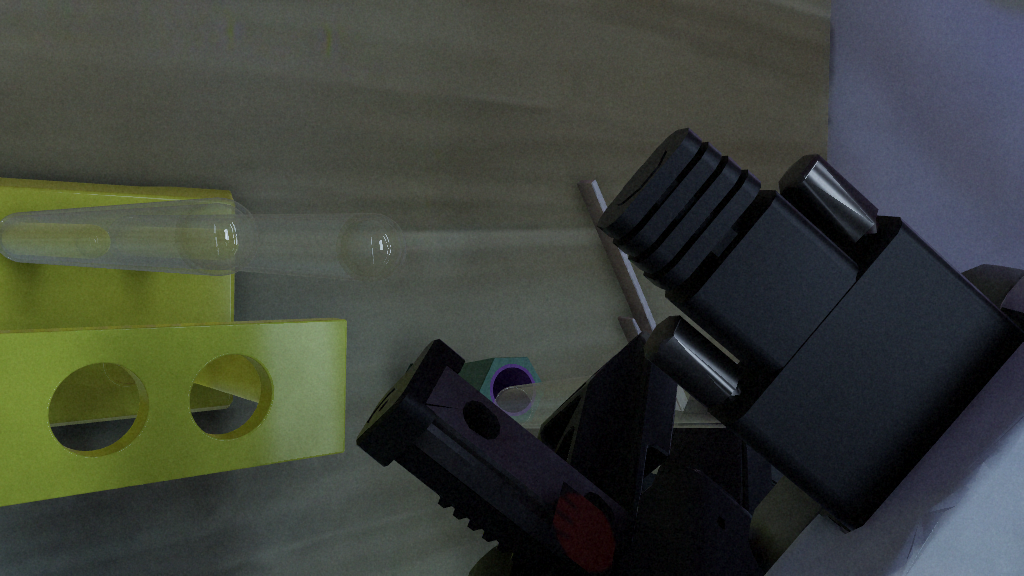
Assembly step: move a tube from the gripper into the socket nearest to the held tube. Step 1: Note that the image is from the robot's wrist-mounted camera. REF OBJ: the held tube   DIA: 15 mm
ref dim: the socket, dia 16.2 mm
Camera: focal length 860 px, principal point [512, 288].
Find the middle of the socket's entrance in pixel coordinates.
[513, 389]
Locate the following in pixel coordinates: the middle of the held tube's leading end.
[513, 407]
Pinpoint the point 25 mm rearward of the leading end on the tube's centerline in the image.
[535, 405]
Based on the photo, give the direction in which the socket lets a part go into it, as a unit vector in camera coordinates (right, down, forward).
[-0.45, 0.15, 0.88]
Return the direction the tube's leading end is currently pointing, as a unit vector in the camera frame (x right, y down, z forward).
[-0.28, 0.15, 0.95]
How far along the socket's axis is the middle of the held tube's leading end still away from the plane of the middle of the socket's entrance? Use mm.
2.5 mm
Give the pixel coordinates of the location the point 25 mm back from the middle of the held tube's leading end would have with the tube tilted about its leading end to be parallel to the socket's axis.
[548, 404]
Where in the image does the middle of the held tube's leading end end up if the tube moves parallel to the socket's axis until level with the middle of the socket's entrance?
[510, 407]
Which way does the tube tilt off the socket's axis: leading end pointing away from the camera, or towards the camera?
Away
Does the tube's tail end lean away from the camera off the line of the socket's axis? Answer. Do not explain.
No
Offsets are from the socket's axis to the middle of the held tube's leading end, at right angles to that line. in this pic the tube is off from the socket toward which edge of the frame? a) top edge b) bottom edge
b
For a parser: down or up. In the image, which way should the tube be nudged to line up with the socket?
up
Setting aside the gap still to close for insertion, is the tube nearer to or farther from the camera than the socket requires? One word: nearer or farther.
nearer
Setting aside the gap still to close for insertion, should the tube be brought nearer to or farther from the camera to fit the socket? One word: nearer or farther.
farther
